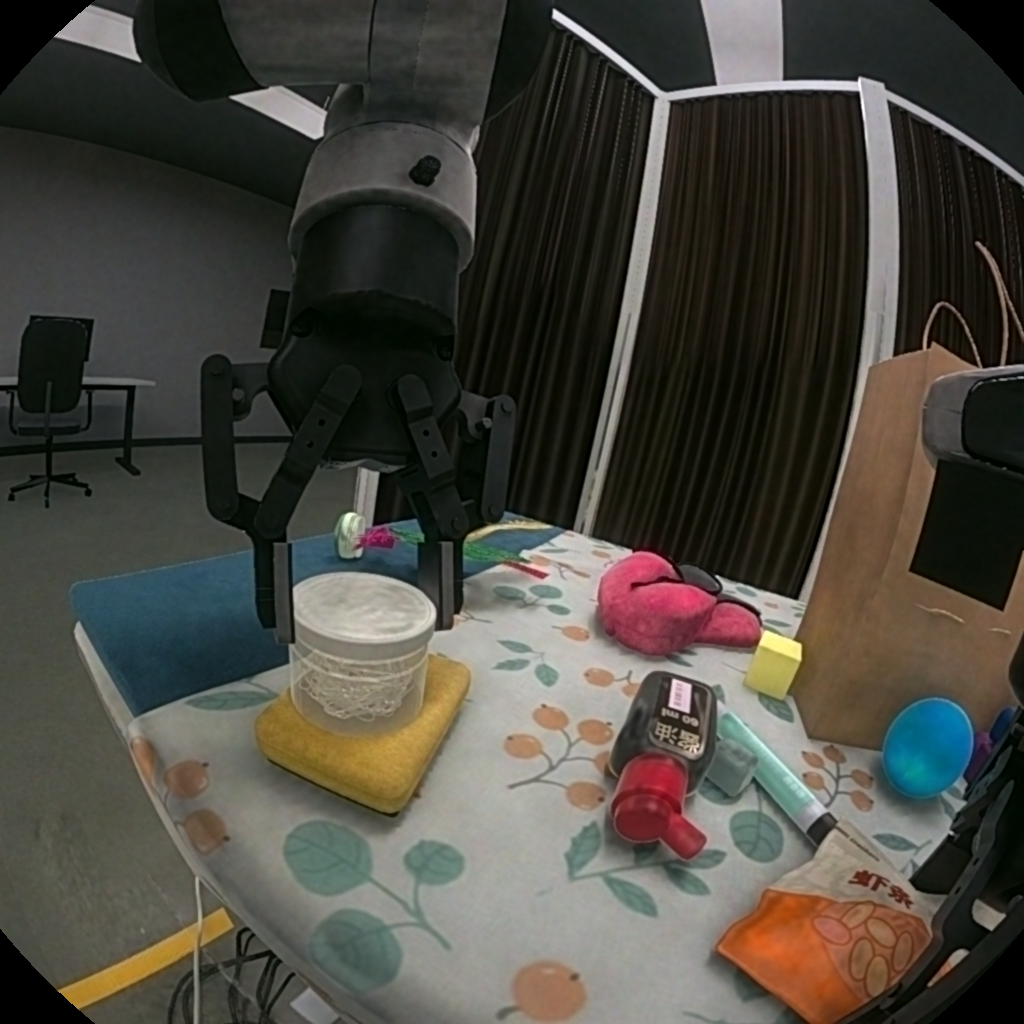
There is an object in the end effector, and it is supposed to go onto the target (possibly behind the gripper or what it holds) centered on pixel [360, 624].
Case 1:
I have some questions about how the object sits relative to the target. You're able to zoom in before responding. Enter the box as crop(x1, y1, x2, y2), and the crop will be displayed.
crop(220, 540, 470, 790)
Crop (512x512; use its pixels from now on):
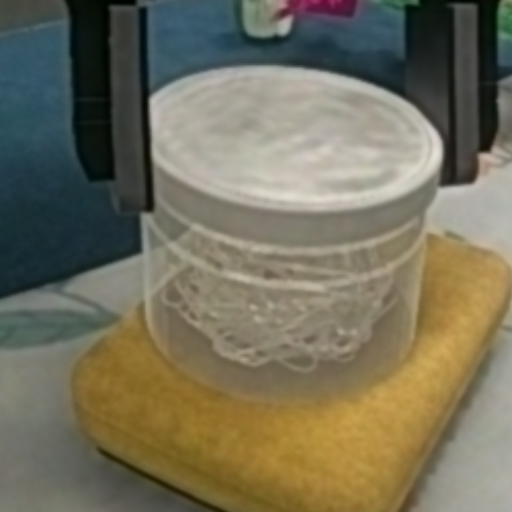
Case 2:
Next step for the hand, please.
It's lined up and straight, so slide it straight on.
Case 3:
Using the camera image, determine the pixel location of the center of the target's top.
x=287, y=173
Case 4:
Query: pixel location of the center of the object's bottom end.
x=288, y=162
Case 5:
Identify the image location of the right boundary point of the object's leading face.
x=438, y=173
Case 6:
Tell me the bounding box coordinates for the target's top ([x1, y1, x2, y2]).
[145, 111, 427, 254]
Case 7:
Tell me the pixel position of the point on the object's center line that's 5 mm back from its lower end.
x=289, y=140
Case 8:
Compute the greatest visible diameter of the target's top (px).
283 px
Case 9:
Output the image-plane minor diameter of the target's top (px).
140 px
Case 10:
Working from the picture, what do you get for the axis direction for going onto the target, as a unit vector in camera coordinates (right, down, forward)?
[-0.19, 0.96, 0.22]
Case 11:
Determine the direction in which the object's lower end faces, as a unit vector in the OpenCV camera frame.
[-0.19, 0.96, 0.22]
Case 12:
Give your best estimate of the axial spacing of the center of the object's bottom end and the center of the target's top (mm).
2.6 mm
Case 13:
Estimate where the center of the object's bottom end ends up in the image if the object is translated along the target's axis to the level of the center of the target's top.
x=287, y=173
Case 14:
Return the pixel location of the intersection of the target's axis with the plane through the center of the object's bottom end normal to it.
x=288, y=162
